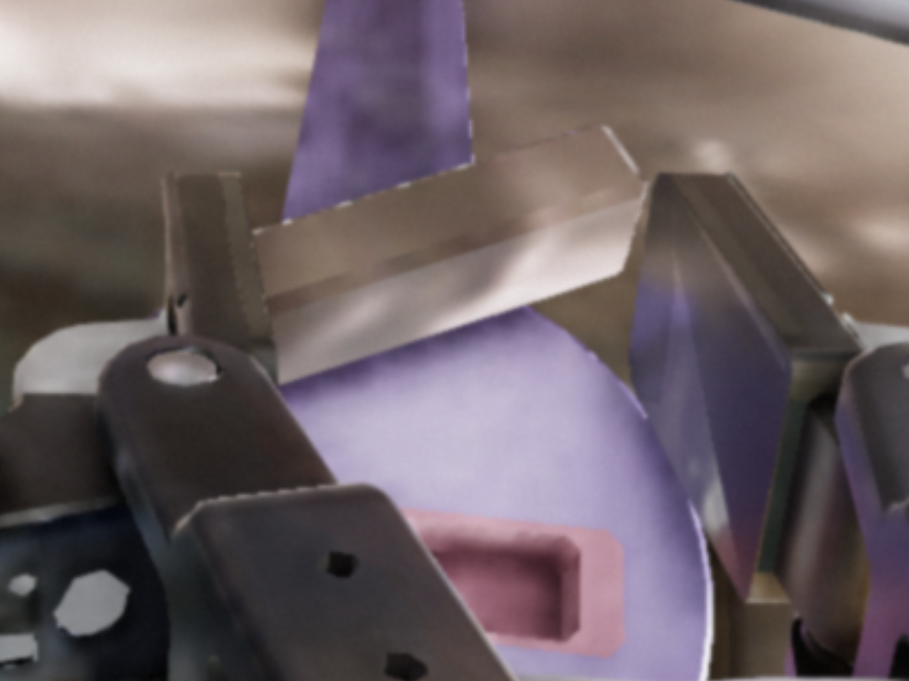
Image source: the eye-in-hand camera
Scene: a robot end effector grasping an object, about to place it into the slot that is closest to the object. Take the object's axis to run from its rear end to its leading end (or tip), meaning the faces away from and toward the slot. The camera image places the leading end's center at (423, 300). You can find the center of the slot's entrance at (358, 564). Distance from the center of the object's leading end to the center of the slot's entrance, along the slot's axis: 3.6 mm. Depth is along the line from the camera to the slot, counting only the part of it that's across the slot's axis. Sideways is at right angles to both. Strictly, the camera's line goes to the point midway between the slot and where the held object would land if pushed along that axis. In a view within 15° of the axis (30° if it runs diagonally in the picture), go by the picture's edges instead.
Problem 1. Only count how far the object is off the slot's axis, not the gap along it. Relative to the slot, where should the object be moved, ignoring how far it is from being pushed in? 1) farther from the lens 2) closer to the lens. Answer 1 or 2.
2
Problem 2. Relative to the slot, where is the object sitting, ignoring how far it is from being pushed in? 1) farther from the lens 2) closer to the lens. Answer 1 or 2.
1
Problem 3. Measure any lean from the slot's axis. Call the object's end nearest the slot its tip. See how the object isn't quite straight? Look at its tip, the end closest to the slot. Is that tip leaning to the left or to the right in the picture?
Right
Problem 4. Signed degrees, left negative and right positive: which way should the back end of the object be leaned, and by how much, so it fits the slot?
+3°
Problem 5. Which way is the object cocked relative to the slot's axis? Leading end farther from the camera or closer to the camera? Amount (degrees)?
9 degrees closer
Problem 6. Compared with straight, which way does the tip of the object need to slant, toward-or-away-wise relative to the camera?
Away from the camera
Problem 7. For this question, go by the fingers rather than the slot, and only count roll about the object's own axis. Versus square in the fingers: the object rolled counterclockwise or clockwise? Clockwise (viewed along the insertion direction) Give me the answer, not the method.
counterclockwise
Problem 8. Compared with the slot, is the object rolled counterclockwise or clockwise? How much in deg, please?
28 degrees counterclockwise
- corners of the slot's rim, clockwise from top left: (147, 489), (580, 537), (579, 643), (135, 591)
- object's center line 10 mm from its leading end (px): (437, 236)
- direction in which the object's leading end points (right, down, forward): [0.04, 0.58, 0.81]
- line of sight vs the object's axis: 35 degrees
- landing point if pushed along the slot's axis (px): (419, 316)
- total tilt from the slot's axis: 9 degrees
